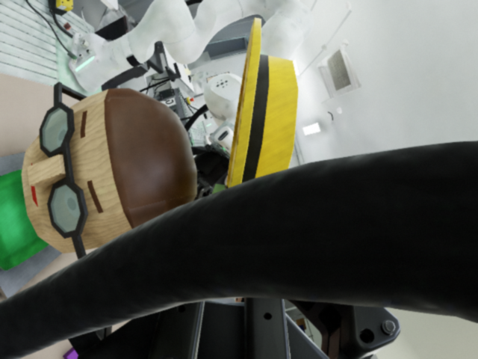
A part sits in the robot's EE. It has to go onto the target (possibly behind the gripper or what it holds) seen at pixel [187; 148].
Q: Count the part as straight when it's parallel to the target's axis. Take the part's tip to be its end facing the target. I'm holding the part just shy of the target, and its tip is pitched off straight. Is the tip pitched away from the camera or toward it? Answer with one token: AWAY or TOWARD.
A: TOWARD
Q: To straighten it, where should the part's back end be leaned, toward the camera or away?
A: It should be leaned toward the camera.
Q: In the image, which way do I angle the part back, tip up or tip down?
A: Tip down
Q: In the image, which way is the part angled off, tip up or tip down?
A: Tip up
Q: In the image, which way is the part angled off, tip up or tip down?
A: Tip up
